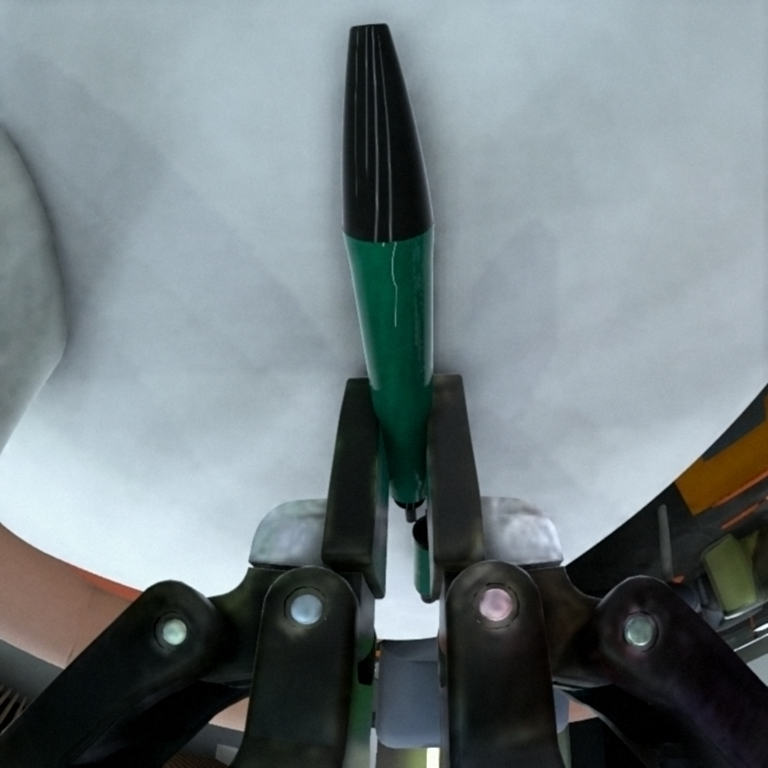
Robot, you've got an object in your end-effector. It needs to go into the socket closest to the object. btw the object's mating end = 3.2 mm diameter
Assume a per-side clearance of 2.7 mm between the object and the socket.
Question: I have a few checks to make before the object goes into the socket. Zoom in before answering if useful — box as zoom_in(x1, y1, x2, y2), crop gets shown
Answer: zoom_in(320, 450, 470, 600)
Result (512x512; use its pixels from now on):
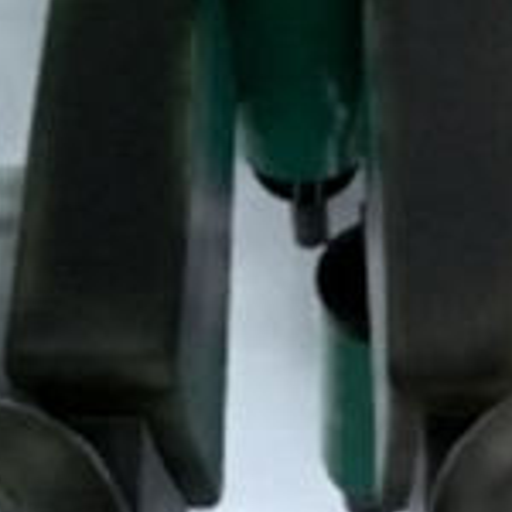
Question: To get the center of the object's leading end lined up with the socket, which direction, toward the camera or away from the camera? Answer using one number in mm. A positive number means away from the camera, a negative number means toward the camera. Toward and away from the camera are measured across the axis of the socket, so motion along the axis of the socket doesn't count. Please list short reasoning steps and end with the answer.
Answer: Leading end at [310, 232], socket at [382, 275]
Gap along the axis ≈ 2.6 mm
Pushed straight in, it lands at [311, 248]
Its miss has a component of 27.9 px away from the camera
Scale that way ≈ 10.1 px/mm
Offset = 27.9 / 10.1 = 2.8 mm
Answer: -2.8
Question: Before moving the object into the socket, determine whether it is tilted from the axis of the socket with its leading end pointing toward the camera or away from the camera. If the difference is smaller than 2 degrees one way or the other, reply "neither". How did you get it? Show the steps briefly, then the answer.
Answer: If it were straight, the object would be seen about 32° from end-on
It's seen about 22° from end-on
Its back end leans 32 - 22 = 10° toward the camera, so its leading end points away from the camera
Answer: away
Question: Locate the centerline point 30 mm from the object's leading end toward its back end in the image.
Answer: [298, 58]
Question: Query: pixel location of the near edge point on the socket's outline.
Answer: [383, 320]
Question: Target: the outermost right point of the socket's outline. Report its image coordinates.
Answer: [434, 273]
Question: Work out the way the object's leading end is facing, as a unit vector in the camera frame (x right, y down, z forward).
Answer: [0.08, 0.66, 0.75]
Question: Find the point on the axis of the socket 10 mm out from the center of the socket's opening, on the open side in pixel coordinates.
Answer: [384, 211]
